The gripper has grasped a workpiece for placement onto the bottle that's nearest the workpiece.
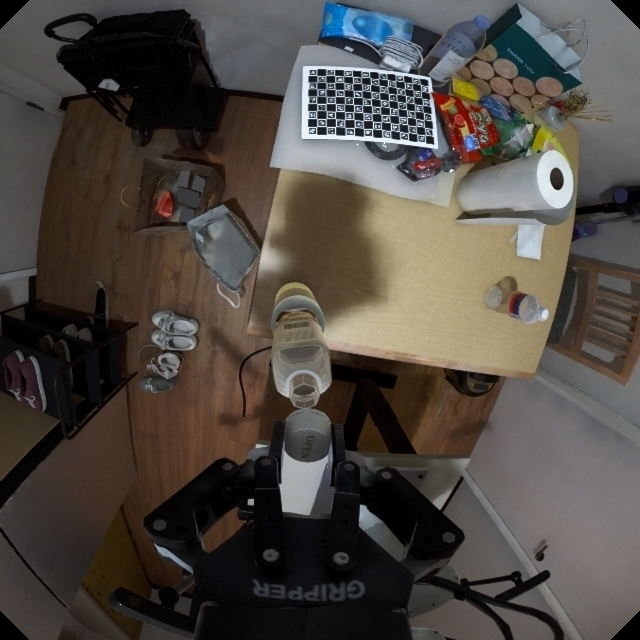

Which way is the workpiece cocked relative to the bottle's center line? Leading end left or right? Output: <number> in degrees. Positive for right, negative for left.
+4.6

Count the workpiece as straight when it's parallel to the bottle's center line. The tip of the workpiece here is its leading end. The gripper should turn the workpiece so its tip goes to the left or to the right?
So the tip goes to the left.

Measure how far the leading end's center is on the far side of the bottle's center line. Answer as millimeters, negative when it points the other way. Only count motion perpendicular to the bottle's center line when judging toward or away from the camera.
-6.7

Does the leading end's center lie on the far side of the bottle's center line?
No
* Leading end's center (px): (307, 426)
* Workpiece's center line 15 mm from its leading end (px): (307, 441)
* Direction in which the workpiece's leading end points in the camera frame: [-0.02, -0.32, 0.95]
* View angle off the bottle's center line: 29.3°
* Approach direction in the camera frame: [-0.10, -0.25, 0.96]
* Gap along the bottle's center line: 53.3 mm
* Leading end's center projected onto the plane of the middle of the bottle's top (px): (303, 389)
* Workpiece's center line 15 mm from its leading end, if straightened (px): (309, 439)
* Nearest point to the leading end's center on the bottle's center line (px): (308, 434)
